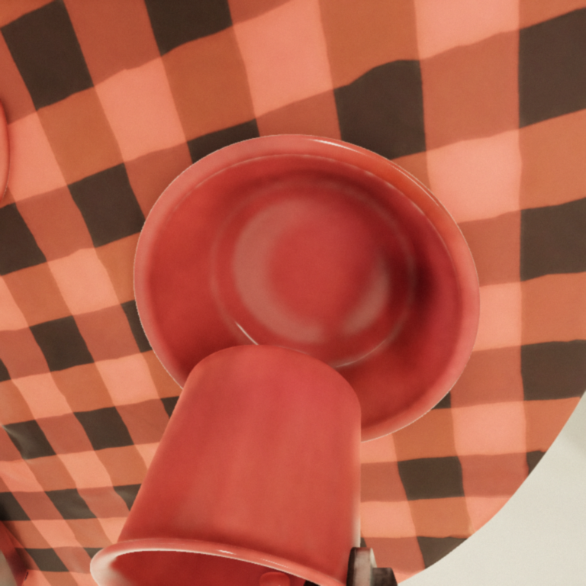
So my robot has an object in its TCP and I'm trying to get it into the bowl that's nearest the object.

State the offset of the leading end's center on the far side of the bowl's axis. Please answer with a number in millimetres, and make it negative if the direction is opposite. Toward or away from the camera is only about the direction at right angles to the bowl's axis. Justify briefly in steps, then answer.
Leading end at [273, 401], bowl at [294, 318]
Gap along the axis ≈ 21.9 mm
Pushed straight in, it lands at [282, 372]
Its miss has a component of 54.6 px to the far side
Scale that way ≈ 1.68 px/mm
Offset = 54.6 / 1.68 = 32.5 mm
Answer: +32.5

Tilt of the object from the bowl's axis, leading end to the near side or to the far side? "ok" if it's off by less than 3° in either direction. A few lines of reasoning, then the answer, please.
If it were straight, the object would be seen about 43° from end-on
It's seen about 55° from end-on
Its back end leans 55 - 43 = 12° to the far side, so its leading end points to the near side
Answer: near side

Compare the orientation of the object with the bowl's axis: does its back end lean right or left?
right
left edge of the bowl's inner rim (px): [142, 264]
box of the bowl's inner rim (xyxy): [142, 150, 467, 440]
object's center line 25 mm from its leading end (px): [262, 450]
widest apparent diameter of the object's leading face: 170 px
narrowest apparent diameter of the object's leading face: 101 px
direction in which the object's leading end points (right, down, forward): [0.14, -0.64, 0.76]
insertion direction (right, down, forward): [0.19, -0.44, 0.88]
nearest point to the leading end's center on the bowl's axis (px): [285, 344]
